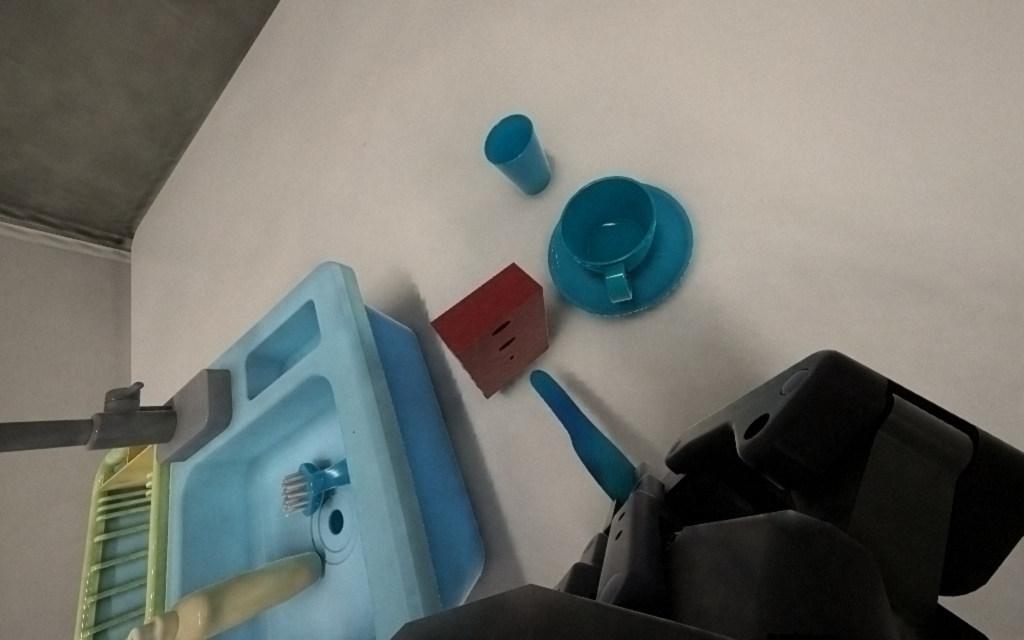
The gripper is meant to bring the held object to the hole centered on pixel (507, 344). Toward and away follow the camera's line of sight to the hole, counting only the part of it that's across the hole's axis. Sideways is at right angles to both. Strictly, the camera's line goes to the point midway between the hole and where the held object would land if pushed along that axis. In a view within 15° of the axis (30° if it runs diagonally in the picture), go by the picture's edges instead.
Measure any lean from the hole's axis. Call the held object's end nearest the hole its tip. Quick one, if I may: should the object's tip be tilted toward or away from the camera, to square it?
Toward
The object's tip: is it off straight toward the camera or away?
Away, by 21.1°.
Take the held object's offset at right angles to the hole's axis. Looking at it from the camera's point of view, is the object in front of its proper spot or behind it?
behind
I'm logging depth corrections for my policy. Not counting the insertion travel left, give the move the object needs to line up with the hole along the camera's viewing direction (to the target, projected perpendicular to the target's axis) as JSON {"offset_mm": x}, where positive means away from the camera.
{"offset_mm": -9.6}
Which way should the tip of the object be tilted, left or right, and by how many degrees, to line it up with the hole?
Left, 2.4 degrees
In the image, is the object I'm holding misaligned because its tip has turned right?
Yes
